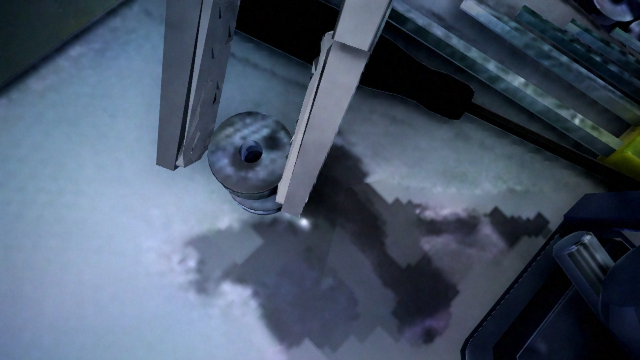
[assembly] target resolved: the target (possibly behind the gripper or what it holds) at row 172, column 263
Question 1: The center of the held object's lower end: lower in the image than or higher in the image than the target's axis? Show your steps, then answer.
Bottom at (255, 160), target at (263, 172)
Gap along the axis ≈ 3.9 mm
Pushed straight on, it lands at (255, 164)
Its miss has a component of 8.3 px up in the image
Scale that way ≈ 3.45 px/mm
Offset = 8.3 / 3.45 = 2.4 mm
Answer: higher
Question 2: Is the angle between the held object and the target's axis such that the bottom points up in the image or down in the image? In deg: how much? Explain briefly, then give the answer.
Bottom at (255, 160)
10 mm back along its center line: (250, 150)
If it were straight, that would be at (253, 150)
The difference has a component of 0.5 px up in the image
At about 3.86 px/mm, that's 0.5 / 3.86 = 0.1 mm
Its top leans asin(0.1 / 10) = 1° that way, so its bottom points down in the image
Answer: down, 1 degree
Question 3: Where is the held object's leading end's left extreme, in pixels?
(214, 160)
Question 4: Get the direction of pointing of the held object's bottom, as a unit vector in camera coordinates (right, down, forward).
[-0.04, 0.22, 0.98]
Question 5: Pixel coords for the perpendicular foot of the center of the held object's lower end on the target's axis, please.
(263, 169)
